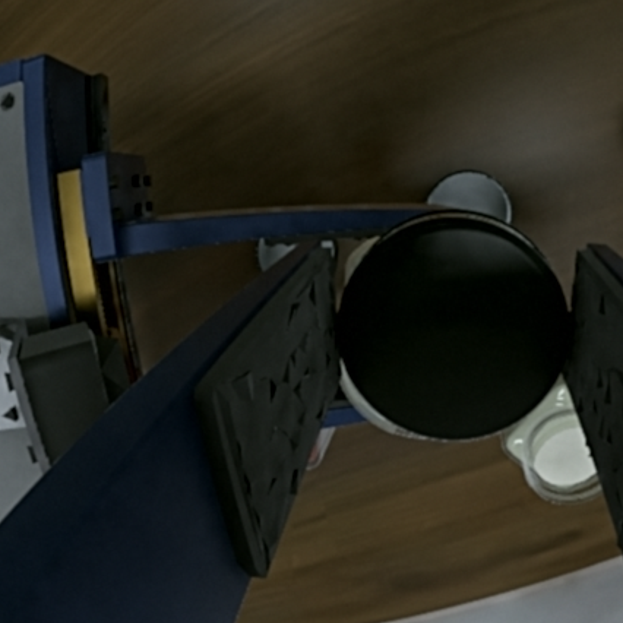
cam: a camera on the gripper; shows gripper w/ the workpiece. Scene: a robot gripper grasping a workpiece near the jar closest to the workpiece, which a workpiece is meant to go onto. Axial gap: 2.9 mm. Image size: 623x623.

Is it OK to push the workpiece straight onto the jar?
No. Move the workpiece 5.1 mm left and 10.6 mm away from the camera. Then slide it straight on.
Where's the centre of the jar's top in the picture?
[422, 362]
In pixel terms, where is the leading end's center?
[454, 318]
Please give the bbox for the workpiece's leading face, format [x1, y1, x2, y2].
[346, 209, 562, 417]
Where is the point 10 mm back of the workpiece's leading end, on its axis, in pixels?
[453, 333]
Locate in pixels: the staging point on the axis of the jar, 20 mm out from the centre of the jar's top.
[414, 404]
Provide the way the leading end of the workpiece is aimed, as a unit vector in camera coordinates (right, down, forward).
[0.06, -0.35, 0.94]
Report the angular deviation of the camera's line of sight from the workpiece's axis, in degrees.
15°
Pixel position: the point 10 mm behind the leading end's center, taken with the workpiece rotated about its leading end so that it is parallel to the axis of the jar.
[453, 334]
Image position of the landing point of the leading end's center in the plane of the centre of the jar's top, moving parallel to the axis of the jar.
[454, 314]
